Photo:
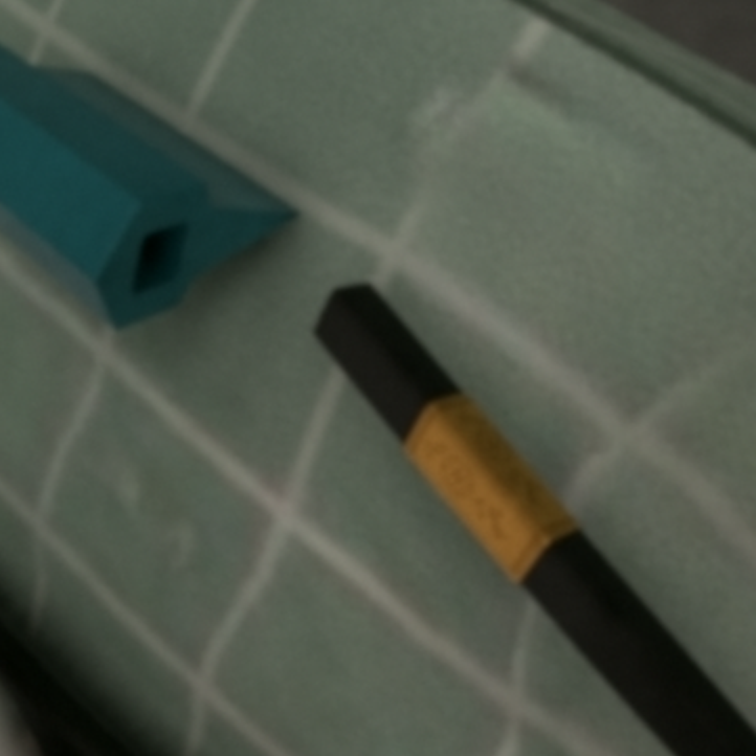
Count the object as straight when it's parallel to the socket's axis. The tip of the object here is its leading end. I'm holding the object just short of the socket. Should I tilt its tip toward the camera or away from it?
Toward the camera.
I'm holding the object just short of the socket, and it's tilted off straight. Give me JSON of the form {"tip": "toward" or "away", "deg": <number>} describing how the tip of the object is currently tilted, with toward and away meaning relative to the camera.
{"tip": "away", "deg": 2}
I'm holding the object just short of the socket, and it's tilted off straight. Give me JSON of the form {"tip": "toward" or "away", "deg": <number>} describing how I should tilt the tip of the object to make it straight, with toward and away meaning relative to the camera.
{"tip": "toward", "deg": 2}
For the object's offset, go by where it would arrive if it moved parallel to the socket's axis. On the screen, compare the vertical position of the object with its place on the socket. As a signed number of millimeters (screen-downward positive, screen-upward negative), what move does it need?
+7 mm
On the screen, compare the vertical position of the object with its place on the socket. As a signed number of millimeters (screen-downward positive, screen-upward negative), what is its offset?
-7 mm
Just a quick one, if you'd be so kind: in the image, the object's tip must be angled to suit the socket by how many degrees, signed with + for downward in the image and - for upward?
+11°
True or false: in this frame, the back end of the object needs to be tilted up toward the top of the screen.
True
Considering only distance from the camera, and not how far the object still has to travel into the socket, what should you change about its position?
Move it farther from the camera
